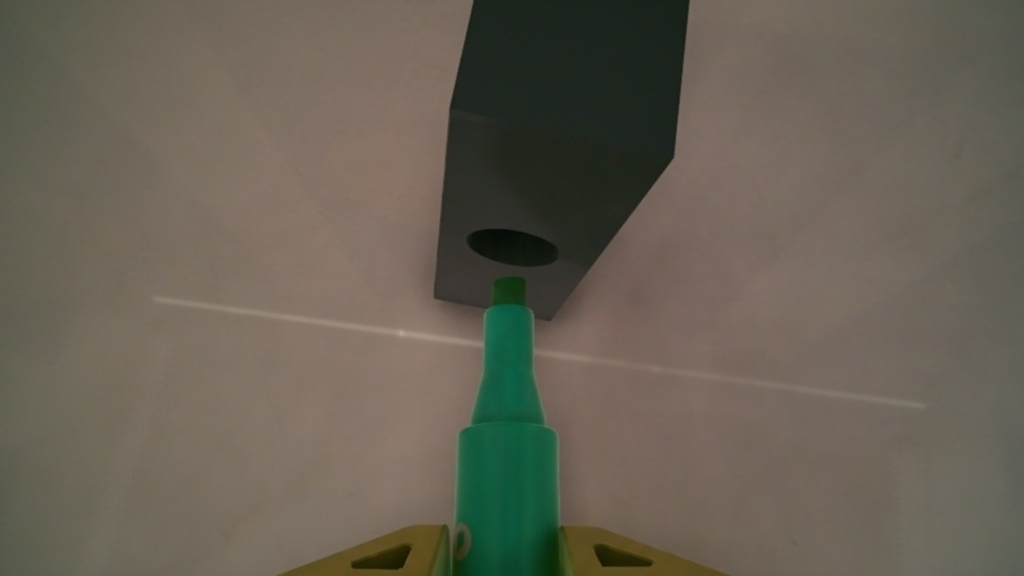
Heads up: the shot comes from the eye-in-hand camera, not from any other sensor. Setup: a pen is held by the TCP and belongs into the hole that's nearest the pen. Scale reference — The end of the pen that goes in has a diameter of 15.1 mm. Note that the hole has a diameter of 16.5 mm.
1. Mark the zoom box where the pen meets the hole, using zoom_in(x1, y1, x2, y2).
zoom_in(230, 36, 770, 576)
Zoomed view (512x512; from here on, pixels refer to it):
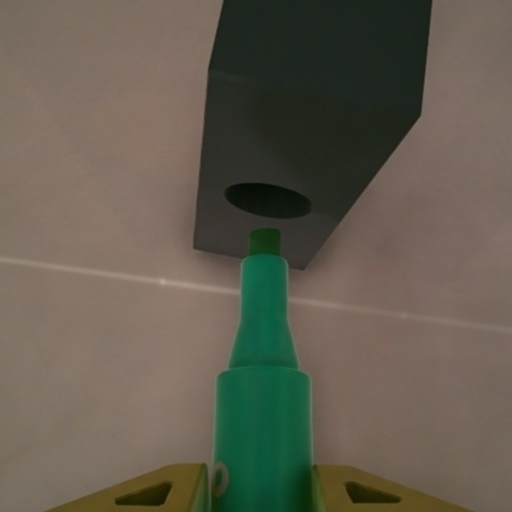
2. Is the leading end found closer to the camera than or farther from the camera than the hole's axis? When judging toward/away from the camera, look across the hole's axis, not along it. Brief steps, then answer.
Leading end at x=265, y=228, hole at x=268, y=201
Gap along the axis ≈ 6.4 mm
Pushed straight in, it lands at x=271, y=195
Its miss has a component of 6.9 px closer to the camera
Scale that way ≈ 2.06 px/mm
Offset = 6.9 / 2.06 = 3.3 mm
=> Closer
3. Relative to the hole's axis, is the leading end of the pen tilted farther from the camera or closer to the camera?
Farther
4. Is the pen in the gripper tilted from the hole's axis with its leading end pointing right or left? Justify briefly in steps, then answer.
Leading end at x=265, y=228
30 mm back along its center line: x=263, y=401
If it were straight, that would be at x=234, y=402
The difference has a component of 27.9 px right
At about 6.33 px/mm, that's 27.9 / 6.33 = 4.4 mm
Its rear end leans asin(4.4 / 30) = 8° that way, so its leading end points left
=> Left
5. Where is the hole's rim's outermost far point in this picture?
x=265, y=217
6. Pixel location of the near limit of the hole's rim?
x=271, y=184
